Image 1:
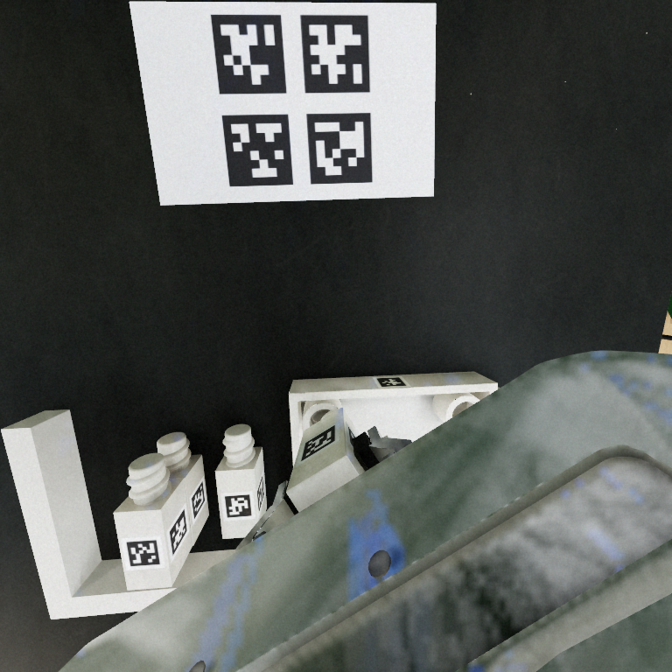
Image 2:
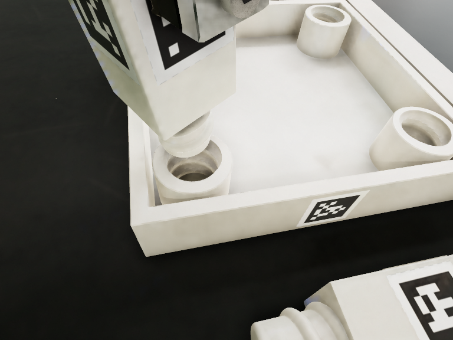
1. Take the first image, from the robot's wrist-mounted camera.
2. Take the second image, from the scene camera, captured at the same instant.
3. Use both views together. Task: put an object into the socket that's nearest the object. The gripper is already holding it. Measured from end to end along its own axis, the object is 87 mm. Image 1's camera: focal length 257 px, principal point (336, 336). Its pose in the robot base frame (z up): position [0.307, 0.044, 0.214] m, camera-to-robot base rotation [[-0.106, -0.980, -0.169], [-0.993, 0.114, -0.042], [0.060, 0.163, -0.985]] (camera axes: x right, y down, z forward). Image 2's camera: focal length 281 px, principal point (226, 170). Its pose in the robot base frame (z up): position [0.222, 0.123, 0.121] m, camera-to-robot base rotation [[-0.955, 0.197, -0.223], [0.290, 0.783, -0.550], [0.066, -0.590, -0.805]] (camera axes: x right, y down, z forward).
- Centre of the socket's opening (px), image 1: (324, 423)
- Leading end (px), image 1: (335, 422)
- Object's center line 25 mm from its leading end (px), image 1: (335, 437)
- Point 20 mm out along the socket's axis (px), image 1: (325, 437)
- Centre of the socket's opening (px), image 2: (193, 157)
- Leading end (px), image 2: (186, 139)
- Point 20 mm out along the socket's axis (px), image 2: (191, 121)
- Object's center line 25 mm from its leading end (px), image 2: (174, 93)
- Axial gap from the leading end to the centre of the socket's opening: 3 mm
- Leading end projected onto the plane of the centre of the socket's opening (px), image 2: (186, 143)
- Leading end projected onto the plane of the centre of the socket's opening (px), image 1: (335, 420)

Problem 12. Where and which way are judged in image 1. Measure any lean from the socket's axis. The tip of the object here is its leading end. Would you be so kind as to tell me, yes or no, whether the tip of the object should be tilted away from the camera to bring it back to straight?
No

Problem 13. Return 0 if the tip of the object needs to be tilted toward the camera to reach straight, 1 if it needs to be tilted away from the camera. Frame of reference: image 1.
0

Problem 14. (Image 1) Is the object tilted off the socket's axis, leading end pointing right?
Yes

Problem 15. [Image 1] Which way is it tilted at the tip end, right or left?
right

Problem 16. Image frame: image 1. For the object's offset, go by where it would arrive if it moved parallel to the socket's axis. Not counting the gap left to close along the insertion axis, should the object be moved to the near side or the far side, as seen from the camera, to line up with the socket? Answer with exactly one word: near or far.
far

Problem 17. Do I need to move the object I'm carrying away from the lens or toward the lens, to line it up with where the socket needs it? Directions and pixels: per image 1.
I need to move it away from the lens.

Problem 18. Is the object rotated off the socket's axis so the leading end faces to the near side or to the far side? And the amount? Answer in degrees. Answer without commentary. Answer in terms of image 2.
4° to the far side

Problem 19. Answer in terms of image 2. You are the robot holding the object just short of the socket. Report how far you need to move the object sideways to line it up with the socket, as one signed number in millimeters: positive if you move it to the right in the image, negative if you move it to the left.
+2 mm

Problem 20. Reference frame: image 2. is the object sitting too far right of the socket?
no
